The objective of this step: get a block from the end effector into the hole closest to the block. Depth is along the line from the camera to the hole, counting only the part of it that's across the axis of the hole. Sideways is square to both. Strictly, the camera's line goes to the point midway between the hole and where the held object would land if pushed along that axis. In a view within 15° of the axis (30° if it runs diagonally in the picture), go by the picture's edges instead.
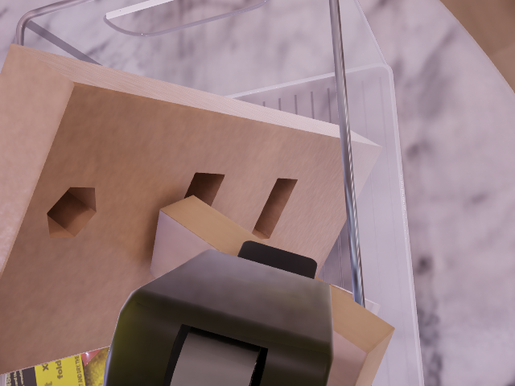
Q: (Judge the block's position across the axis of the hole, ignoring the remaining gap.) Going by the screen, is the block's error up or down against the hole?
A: The error is down on the screen.
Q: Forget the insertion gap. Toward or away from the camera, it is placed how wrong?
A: Too much toward the camera
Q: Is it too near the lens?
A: Yes
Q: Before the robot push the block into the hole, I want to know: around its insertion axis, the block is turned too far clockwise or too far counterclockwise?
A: Too far counterclockwise
